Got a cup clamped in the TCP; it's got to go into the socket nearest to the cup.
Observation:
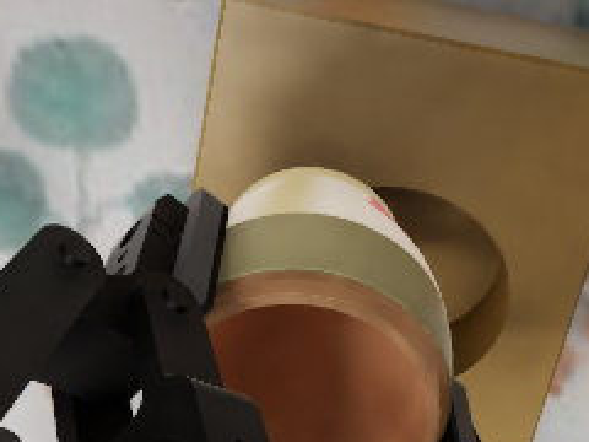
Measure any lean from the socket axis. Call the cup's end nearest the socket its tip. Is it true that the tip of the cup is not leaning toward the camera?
No
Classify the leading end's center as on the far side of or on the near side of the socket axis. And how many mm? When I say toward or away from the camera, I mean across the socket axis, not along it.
Near side, 13 mm
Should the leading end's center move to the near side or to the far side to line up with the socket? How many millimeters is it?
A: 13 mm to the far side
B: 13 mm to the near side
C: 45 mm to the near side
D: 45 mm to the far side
A
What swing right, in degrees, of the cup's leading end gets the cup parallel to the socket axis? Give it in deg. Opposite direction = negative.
+3
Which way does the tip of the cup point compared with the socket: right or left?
Left
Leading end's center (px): (311, 243)
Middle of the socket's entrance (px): (390, 292)
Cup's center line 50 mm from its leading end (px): (298, 391)
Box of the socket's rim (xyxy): [274, 186, 510, 390]
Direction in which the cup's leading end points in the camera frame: [0.07, -0.38, 0.92]
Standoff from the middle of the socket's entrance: 5 mm
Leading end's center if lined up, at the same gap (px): (389, 304)
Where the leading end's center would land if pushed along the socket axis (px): (313, 231)
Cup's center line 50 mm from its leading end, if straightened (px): (284, 379)
